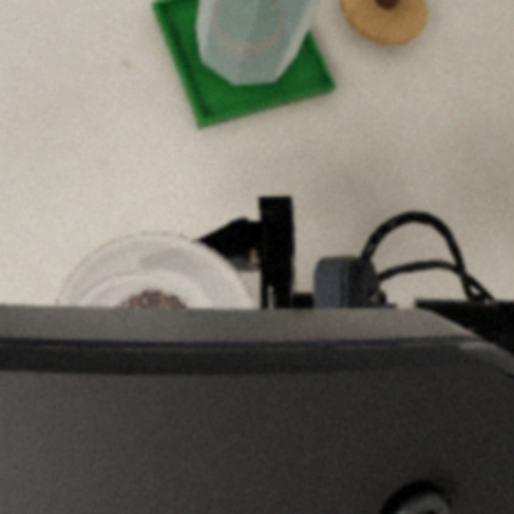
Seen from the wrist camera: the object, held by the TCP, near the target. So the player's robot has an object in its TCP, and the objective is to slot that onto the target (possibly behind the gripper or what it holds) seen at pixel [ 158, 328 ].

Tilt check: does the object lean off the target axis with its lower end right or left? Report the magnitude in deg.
Can't tell exactly from this view: probably between 45 degrees left and 21 degrees right. A closer look or another angle would help.

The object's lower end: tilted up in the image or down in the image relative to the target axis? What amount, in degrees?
Hard to tell from this view: somewhere between 57 degrees up and 10 degrees down. A closer look or another angle would help.

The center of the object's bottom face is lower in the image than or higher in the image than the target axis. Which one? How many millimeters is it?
5 mm lower
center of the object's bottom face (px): (134, 341)
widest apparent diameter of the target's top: 119 px
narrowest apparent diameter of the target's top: 116 px
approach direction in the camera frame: [0.00, 0.21, 0.98]
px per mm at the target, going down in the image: 2.9
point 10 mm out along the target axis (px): (158, 326)
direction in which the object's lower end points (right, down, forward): [-0.06, 0.06, 1.00]
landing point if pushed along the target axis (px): (134, 341)
